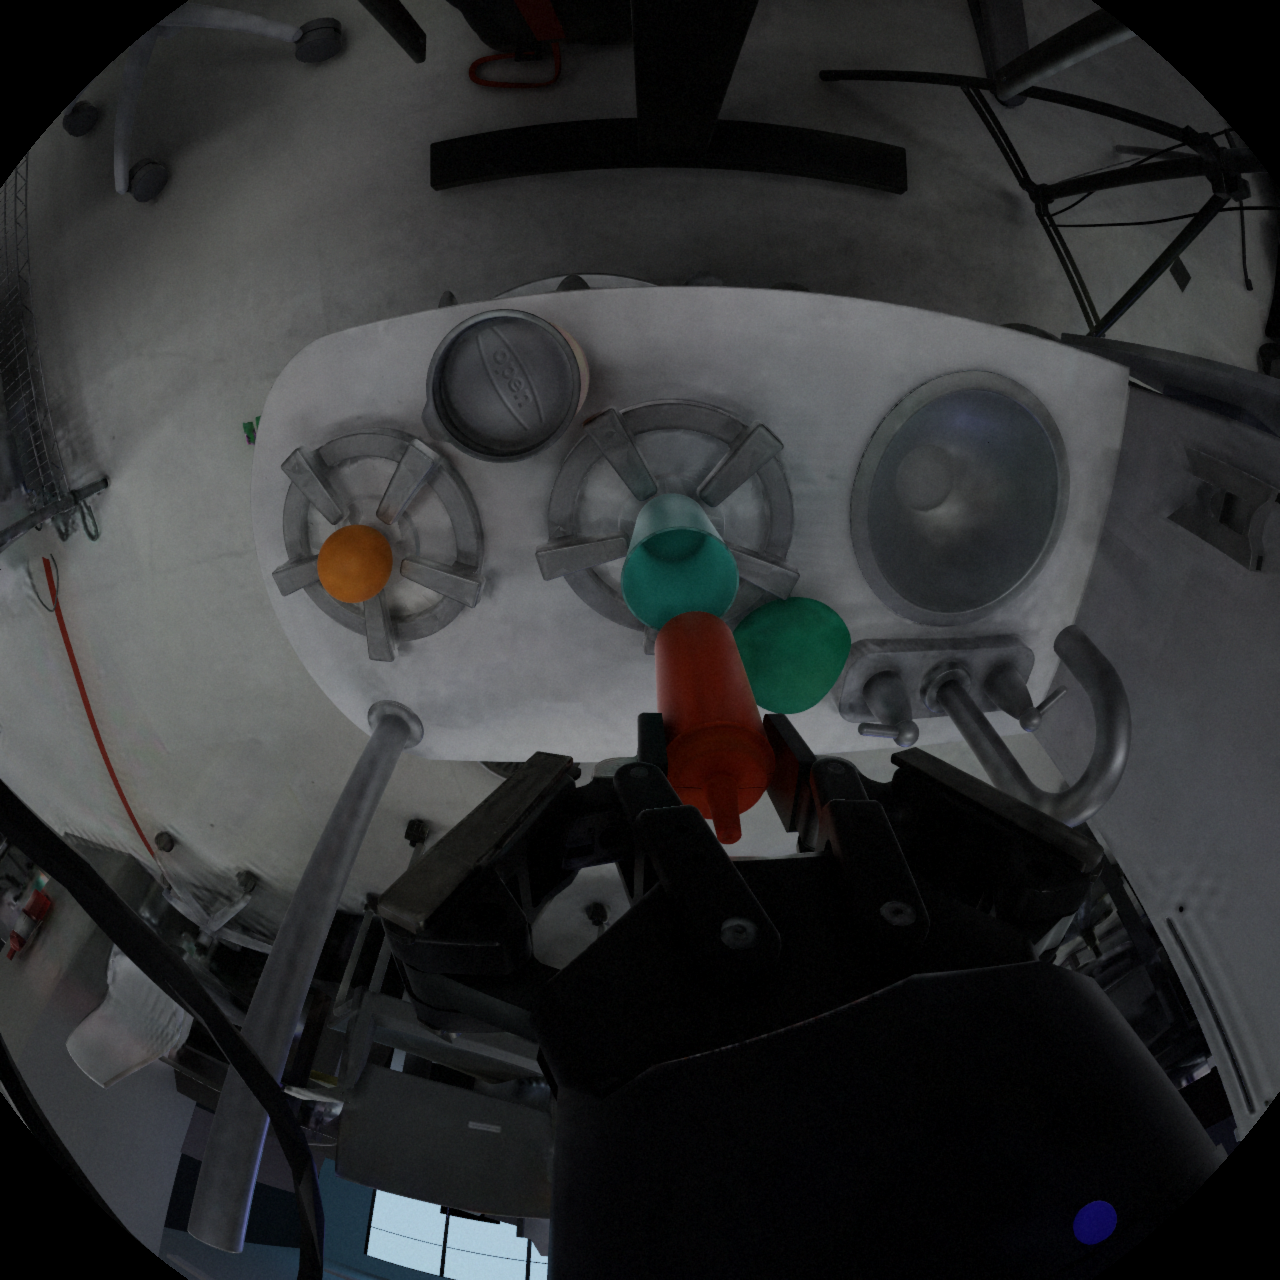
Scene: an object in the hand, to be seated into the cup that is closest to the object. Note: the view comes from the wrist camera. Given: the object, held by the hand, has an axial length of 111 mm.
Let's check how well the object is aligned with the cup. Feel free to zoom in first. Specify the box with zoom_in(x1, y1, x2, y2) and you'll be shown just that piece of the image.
zoom_in(430, 430, 910, 910)
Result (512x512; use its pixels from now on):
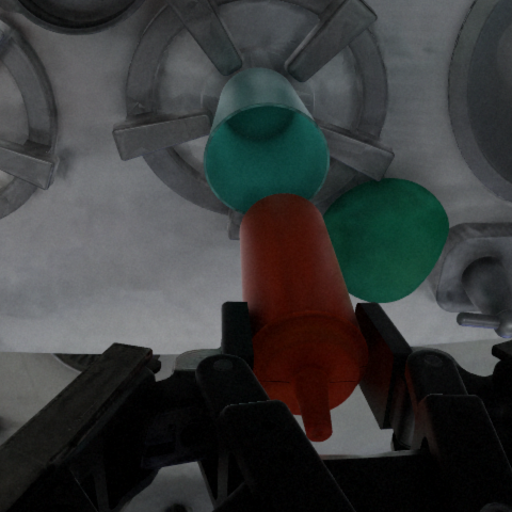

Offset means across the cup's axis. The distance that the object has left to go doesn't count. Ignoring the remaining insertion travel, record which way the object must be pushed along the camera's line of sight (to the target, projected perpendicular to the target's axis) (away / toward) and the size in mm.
Toward, 30.4 mm

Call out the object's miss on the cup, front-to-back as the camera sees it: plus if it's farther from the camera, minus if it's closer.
+30.4 mm

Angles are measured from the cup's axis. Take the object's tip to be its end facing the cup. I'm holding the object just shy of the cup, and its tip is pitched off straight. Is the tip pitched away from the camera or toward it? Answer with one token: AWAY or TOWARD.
AWAY

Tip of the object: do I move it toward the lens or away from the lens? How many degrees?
Toward the lens, 7°

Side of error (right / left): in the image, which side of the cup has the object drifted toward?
Right

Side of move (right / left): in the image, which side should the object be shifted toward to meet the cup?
Left
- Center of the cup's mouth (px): (266, 163)
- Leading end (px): (282, 232)
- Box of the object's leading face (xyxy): [239, 192, 324, 269]
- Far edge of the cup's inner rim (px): (275, 214)
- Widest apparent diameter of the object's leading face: 86 px
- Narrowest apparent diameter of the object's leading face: 77 px
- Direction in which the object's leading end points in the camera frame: [0.01, -0.42, 0.91]
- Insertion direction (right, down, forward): [0.00, -0.52, 0.85]
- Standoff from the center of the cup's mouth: 2.4 mm
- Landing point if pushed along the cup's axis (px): (281, 229)
